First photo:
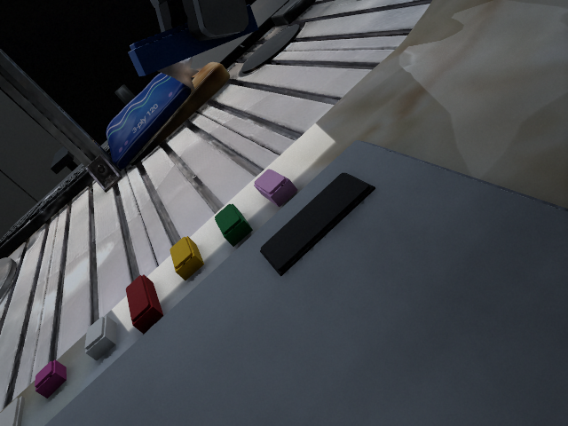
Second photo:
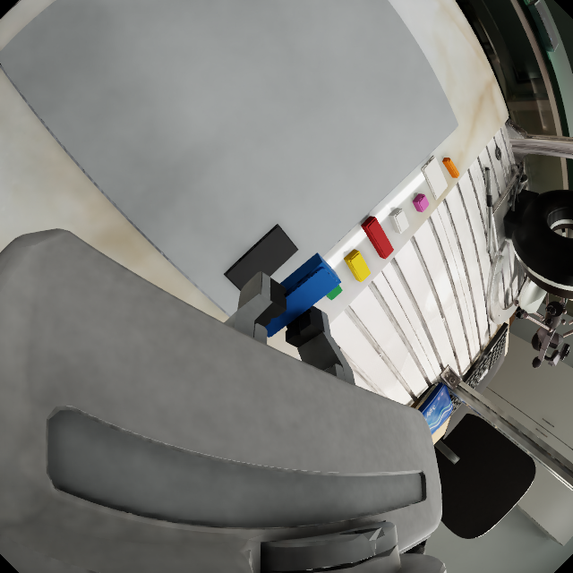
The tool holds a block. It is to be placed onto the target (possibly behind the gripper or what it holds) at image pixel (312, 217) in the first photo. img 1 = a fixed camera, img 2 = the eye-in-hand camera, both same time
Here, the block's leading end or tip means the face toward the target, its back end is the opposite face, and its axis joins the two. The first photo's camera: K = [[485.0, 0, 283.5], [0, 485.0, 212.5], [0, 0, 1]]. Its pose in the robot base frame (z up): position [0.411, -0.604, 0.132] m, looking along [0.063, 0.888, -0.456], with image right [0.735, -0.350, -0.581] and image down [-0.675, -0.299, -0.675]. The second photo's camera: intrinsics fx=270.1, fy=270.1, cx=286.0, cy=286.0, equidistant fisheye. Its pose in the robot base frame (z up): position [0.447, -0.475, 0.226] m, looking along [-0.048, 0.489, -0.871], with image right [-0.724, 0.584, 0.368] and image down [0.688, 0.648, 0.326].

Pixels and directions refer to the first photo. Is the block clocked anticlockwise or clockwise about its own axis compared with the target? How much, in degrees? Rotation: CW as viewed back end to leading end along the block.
6° anticlockwise
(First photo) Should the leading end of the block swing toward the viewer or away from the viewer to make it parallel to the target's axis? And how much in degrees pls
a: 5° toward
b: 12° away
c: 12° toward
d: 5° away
d
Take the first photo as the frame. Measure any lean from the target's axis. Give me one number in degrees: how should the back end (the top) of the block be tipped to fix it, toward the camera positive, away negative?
+5°
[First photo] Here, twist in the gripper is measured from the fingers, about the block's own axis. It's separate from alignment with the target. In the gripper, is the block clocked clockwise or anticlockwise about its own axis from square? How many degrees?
8° clockwise
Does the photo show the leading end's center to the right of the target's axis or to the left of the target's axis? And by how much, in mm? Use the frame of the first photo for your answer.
7.3 mm right
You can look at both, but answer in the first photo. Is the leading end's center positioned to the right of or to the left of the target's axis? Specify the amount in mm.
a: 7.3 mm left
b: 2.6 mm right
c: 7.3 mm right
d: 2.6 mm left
c
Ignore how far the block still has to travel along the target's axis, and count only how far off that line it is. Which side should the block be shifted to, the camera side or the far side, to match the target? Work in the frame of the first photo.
The far side, 17.3 mm.
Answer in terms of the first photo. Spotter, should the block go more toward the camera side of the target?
No
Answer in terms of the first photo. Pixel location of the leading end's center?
[199, 53]
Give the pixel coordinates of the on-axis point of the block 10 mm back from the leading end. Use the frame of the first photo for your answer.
[188, 27]
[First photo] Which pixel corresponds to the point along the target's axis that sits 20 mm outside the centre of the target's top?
[290, 191]
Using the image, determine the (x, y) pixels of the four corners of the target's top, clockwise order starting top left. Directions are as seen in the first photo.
[259, 248], [342, 171], [370, 184], [277, 270]
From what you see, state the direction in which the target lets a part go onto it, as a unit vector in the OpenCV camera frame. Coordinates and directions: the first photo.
[0.58, 0.67, 0.46]
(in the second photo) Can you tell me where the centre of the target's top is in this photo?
[262, 262]
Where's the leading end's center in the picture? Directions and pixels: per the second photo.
[290, 292]
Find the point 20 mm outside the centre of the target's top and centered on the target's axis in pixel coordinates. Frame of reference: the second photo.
[270, 268]
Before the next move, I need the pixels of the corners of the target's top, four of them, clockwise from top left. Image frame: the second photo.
[225, 275], [278, 225], [298, 250], [248, 297]
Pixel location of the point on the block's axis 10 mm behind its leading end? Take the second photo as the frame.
[293, 303]
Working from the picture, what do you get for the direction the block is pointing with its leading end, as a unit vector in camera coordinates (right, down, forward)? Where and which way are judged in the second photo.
[-0.15, -0.55, 0.82]
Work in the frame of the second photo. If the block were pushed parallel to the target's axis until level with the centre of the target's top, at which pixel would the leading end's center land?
[245, 251]
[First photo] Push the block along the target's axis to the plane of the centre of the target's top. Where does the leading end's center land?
[334, 222]
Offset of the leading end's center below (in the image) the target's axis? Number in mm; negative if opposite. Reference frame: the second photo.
-10.9
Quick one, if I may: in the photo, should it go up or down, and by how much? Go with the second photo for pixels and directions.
Down, 10.9 mm
